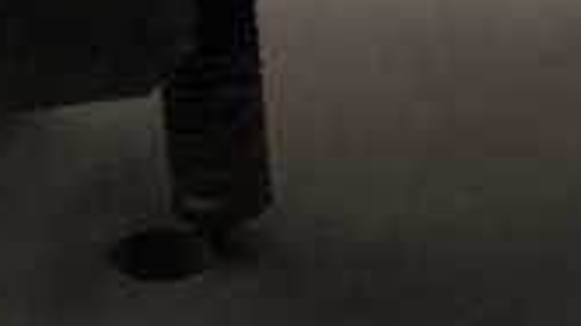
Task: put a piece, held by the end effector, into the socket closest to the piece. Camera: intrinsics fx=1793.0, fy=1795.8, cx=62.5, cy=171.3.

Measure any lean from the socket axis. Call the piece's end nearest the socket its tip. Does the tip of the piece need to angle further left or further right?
Further left

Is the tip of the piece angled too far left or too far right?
Too far right

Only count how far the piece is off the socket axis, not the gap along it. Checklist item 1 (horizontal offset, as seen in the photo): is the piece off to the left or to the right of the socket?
Right

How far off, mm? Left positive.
-5 mm

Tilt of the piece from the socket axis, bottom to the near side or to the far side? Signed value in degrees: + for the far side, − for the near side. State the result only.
-2

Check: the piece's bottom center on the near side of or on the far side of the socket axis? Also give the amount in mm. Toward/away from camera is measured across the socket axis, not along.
far side, 3 mm

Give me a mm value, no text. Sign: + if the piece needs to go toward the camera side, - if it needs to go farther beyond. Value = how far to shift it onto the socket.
3

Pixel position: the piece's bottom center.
[222, 206]

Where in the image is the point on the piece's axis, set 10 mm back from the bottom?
[211, 93]

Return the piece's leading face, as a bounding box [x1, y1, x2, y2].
[172, 184, 273, 229]

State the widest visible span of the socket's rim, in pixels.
102 px

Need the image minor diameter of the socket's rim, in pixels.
50 px

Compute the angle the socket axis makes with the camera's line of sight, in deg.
61 deg

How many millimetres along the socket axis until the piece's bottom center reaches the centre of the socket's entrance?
3 mm

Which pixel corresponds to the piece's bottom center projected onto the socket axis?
[160, 222]

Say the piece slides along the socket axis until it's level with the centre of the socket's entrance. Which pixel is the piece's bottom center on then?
[222, 237]
